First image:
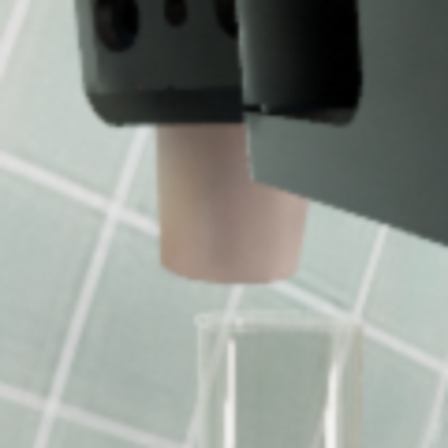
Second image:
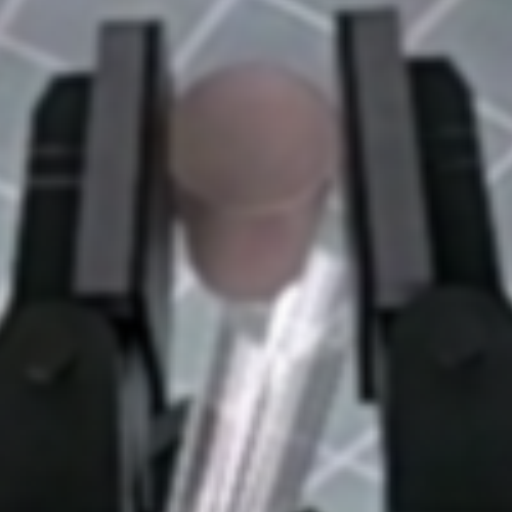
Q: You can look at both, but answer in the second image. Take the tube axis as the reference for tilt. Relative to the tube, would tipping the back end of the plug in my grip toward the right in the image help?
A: Yes

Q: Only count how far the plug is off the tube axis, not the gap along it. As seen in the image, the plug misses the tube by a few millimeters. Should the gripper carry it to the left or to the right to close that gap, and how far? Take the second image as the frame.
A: To the right, 6.6 mm

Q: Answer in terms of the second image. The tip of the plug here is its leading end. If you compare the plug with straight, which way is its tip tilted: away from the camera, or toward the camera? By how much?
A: Away from the camera, 13 degrees

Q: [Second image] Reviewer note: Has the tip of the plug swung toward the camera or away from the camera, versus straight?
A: The tip has swung 13° away from the camera.

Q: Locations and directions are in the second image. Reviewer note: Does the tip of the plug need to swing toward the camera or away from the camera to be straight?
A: The tip needs to swing 13° toward the camera.
